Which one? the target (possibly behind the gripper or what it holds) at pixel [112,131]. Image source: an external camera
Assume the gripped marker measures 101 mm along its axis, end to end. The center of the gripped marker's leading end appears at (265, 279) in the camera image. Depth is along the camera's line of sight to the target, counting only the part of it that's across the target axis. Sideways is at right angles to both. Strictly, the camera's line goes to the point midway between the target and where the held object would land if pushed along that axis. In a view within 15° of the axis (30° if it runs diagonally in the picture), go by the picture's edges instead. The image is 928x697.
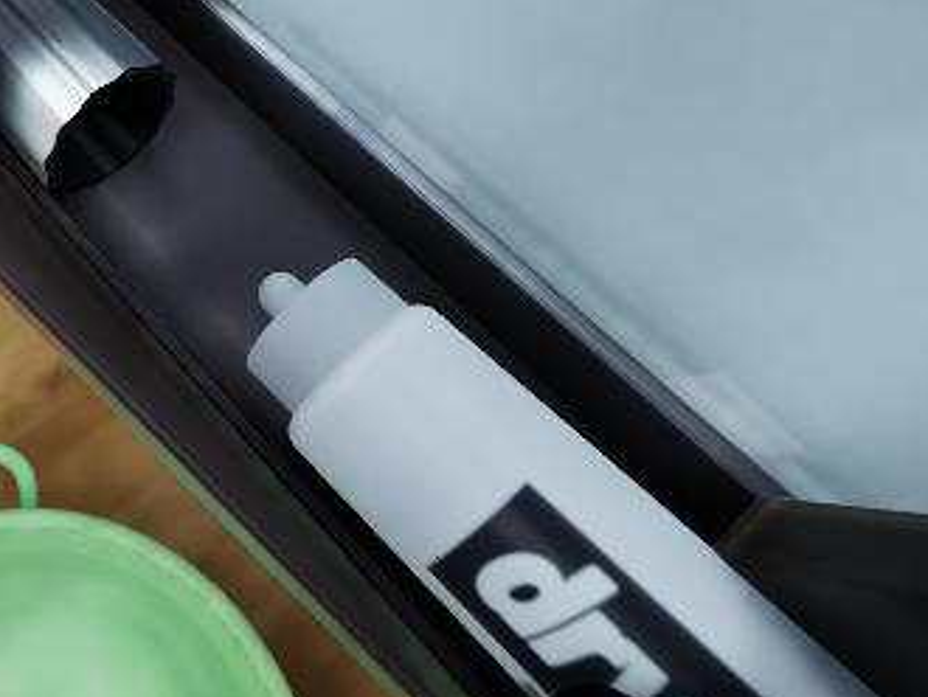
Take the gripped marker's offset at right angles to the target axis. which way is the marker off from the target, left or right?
right
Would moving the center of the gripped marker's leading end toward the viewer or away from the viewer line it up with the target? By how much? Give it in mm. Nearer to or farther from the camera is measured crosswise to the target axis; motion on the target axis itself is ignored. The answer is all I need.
Away, 1 mm
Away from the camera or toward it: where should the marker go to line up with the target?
Away from it
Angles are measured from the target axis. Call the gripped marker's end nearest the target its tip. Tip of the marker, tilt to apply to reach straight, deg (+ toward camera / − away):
6°
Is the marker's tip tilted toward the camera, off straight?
No.
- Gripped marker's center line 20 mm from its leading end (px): (427, 433)
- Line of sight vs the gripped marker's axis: 74 degrees
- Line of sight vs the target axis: 63 degrees
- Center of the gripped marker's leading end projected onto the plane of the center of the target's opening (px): (114, 121)
